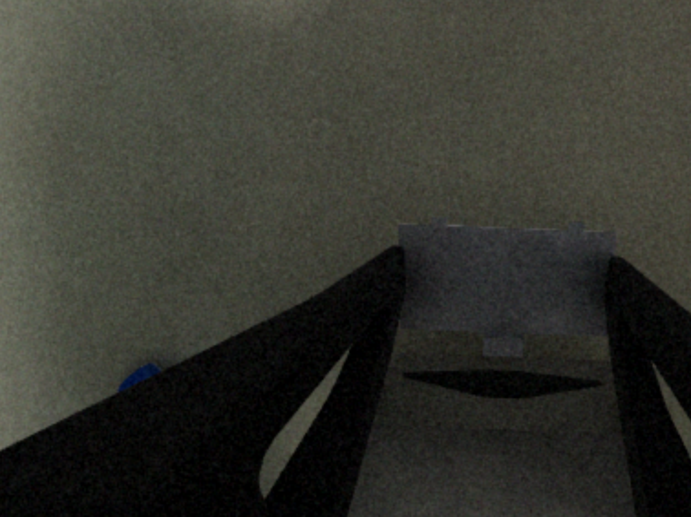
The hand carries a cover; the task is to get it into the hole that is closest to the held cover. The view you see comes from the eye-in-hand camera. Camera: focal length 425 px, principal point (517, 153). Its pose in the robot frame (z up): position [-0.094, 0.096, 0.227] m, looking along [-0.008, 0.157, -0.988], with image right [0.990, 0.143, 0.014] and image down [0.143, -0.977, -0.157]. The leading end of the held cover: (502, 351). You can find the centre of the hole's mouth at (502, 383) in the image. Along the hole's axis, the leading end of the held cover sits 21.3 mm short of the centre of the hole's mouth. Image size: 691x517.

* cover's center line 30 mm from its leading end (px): (506, 251)
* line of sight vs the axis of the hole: 45°
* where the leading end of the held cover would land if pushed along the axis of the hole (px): (500, 411)
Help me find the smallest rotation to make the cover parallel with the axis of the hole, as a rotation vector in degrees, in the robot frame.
[4, 1, 0]
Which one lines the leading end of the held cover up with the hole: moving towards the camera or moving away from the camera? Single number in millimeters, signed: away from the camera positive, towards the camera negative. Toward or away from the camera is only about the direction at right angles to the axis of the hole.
10
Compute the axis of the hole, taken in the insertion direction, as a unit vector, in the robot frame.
[0.09, -0.90, -0.42]
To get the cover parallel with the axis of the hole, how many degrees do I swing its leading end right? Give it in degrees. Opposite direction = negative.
0
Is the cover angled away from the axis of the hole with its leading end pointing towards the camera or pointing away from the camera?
towards
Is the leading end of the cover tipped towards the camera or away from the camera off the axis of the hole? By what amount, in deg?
towards, 4°
